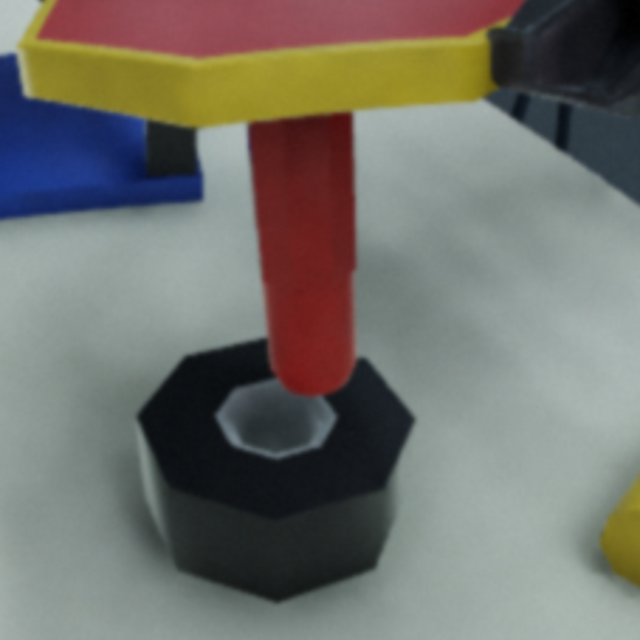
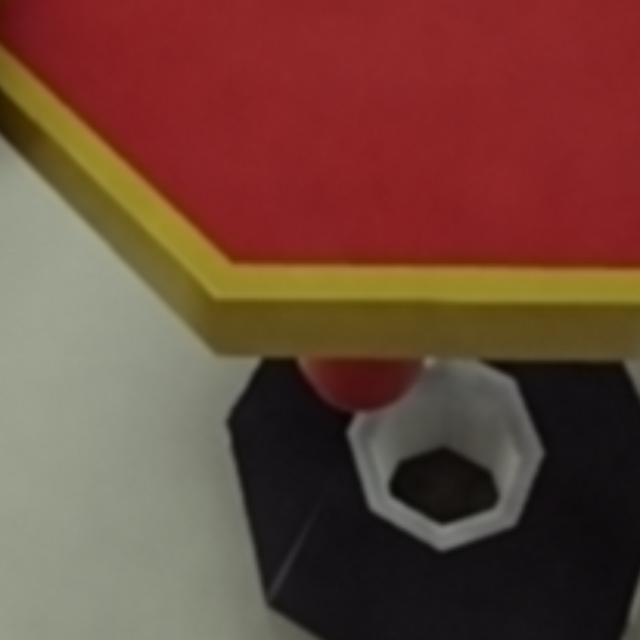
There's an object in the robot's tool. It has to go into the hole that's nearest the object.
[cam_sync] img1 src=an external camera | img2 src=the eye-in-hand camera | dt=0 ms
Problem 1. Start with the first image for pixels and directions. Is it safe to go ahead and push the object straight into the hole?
No. Tilt the object's back end 6° right, pivoting on its bottom. Shift the object 5.9 mm left and 6.4 mm away from the camera. Then push it straight in.
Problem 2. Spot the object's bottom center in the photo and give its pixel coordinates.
[314, 375]
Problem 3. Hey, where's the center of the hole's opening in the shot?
[276, 416]
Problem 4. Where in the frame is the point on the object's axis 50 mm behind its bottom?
[296, 51]
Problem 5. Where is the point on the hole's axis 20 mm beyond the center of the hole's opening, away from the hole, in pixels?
[279, 316]
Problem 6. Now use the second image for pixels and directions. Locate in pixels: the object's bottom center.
[359, 360]
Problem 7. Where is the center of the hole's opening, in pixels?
[444, 441]
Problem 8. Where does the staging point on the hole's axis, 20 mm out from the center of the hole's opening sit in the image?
[446, 346]
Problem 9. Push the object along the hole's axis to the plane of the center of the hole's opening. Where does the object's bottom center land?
[363, 425]
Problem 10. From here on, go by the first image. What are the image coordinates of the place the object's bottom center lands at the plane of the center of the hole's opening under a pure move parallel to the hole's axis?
[310, 443]
